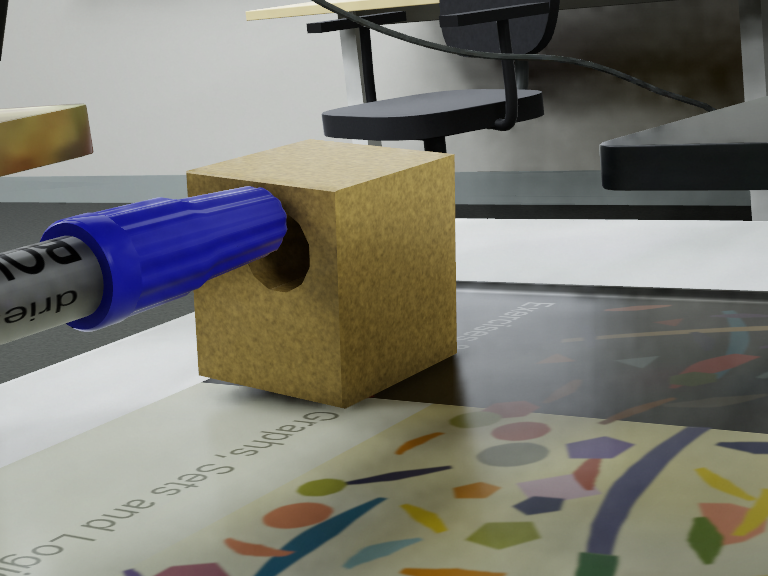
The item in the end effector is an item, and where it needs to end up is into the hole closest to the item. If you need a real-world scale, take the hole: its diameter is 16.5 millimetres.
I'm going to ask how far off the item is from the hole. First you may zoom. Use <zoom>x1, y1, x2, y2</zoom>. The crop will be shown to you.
<zoom>40, 90, 360, 410</zoom>
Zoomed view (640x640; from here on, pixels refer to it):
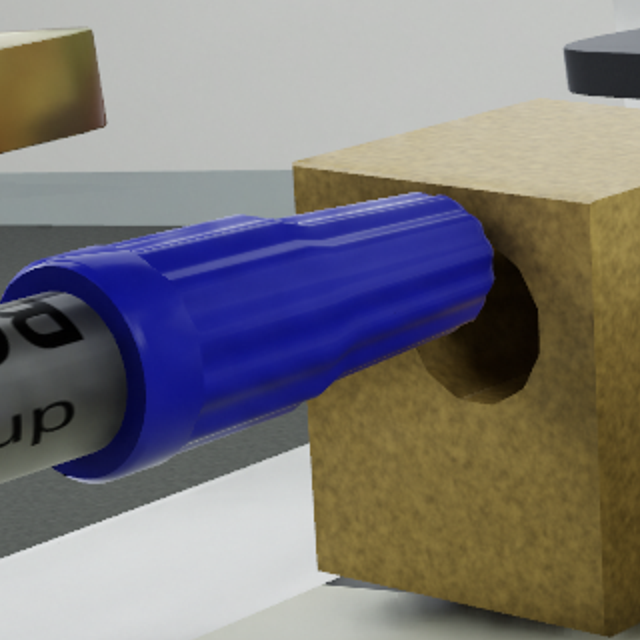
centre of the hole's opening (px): (472, 320)
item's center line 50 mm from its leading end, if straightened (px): (65, 378)
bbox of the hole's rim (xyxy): [406, 236, 539, 405]
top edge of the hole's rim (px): (444, 237)
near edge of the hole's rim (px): (535, 300)
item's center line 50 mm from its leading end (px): (67, 373)
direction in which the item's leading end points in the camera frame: [0.57, -0.23, 0.79]
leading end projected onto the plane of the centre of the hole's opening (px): (453, 256)
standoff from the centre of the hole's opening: 1 mm
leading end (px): (447, 258)
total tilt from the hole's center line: 0.6 degrees
